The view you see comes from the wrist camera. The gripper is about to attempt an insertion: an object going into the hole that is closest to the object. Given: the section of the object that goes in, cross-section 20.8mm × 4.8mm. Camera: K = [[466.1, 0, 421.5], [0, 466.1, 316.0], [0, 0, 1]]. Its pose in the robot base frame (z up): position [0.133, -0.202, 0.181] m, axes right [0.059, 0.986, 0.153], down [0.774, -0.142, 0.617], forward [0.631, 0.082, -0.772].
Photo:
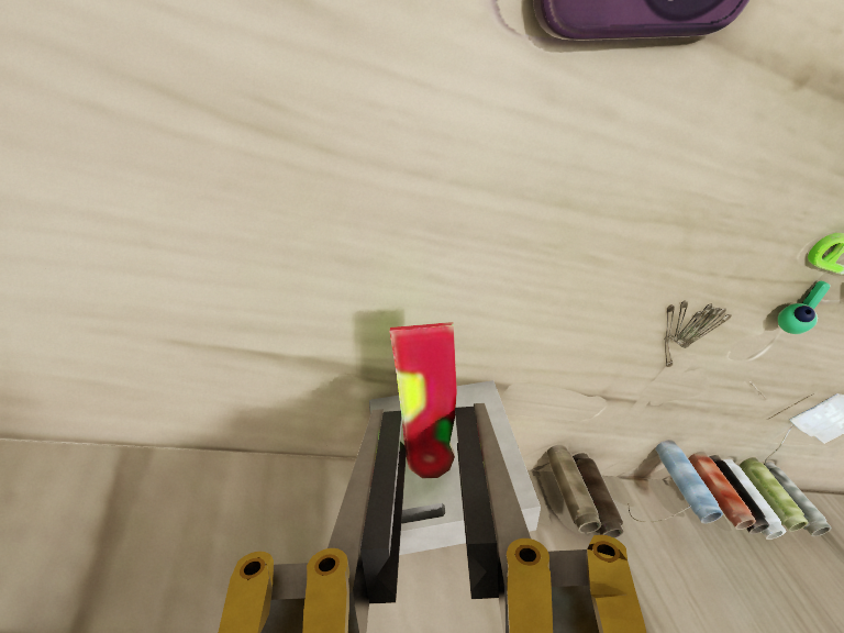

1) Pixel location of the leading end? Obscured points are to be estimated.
[431, 476]

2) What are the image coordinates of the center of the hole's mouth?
[421, 513]

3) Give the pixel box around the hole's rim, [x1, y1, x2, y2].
[397, 503, 445, 523]

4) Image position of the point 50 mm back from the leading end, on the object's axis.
[424, 376]

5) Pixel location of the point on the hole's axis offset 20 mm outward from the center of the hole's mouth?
[418, 489]

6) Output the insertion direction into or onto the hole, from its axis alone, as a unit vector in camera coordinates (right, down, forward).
[0.06, 0.77, 0.63]

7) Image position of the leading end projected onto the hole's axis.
[417, 484]

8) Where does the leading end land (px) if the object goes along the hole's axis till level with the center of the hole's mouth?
[434, 505]

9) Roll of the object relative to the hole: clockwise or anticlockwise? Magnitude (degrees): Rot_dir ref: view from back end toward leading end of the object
clockwise, 1.9°

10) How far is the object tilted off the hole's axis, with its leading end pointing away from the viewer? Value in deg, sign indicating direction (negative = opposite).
-14.8

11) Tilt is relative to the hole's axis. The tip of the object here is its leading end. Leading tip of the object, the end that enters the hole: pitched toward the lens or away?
Toward the lens

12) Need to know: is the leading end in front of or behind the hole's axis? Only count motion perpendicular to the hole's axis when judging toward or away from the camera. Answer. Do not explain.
behind

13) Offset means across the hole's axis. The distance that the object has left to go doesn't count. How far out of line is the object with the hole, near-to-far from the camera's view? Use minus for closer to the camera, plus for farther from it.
+3.0 mm

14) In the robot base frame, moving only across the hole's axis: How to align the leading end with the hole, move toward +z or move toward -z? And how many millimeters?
+z, 2.6 mm

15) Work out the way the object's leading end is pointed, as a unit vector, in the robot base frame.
[0.97, -0.03, 0.25]

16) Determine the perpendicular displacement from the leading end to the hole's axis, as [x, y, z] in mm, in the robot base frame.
[0.0, -6.5, 2.6]

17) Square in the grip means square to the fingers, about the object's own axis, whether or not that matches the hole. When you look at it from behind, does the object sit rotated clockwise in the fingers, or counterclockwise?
counterclockwise

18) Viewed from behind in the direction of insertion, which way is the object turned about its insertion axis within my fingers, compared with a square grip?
Anticlockwise
